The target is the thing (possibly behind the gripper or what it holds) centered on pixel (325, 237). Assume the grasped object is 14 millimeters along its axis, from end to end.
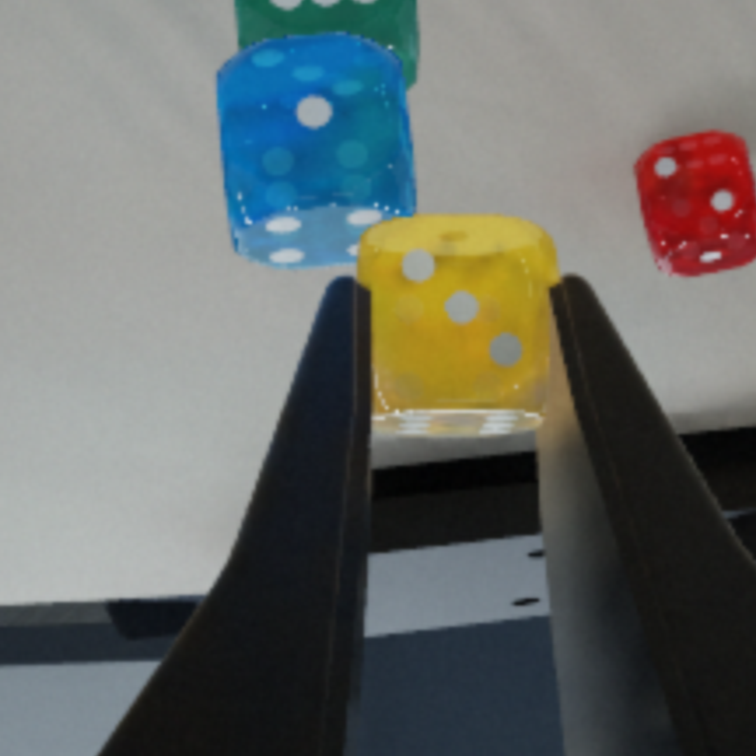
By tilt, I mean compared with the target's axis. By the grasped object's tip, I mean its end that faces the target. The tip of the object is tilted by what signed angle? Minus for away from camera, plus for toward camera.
+8°
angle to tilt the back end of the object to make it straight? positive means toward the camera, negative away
+8°
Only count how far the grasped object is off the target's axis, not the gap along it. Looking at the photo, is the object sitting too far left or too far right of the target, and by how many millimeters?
Too far right, 9 mm
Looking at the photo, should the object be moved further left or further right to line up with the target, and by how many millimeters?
Further left, 9 mm
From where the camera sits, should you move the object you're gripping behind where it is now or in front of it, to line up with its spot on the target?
Behind
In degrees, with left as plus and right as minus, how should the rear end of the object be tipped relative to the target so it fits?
-6°
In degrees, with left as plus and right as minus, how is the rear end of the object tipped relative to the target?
+6°
